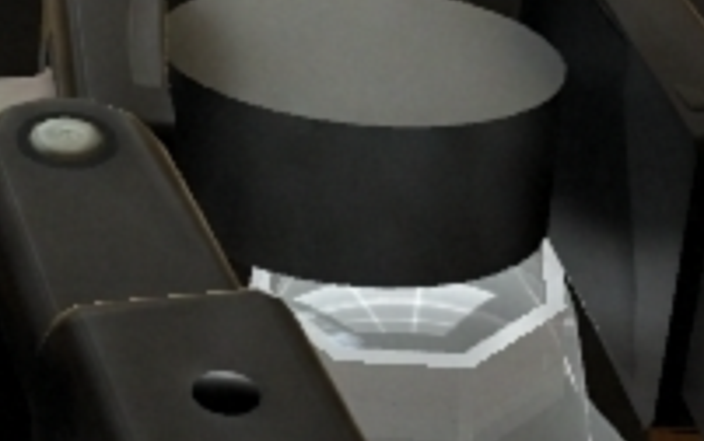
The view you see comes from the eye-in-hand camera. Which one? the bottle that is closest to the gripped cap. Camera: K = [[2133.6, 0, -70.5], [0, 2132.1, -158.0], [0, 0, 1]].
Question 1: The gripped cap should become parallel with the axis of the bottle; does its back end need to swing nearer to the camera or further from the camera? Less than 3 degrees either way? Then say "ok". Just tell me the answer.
nearer

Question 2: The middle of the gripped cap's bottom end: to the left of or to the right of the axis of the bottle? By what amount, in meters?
left, 0.0044 m

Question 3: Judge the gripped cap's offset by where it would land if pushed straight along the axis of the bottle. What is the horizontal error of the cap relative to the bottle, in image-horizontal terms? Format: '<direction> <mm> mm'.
left 4.4 mm

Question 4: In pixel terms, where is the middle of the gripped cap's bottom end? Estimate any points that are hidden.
(345, 196)

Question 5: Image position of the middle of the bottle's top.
(406, 258)

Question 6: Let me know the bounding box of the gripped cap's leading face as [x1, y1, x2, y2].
[148, 120, 547, 288]

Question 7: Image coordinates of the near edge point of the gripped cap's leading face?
(351, 287)

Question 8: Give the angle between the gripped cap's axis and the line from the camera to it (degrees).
66 degrees

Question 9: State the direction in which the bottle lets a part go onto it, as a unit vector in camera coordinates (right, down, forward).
[0.12, 0.87, 0.48]

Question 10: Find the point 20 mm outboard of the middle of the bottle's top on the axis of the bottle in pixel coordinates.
(402, 42)

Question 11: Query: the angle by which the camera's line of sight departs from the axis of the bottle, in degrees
49 degrees

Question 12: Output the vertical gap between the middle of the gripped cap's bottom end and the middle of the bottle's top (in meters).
0.0061 m

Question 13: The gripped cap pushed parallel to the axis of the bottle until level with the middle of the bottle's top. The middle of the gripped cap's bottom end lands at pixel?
(347, 259)

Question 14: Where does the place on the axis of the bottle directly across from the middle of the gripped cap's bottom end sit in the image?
(405, 195)

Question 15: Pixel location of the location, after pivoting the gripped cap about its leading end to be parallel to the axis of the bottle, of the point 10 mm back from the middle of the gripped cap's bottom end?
(341, 89)

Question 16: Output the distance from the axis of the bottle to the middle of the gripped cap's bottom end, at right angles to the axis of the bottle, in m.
0.0044 m
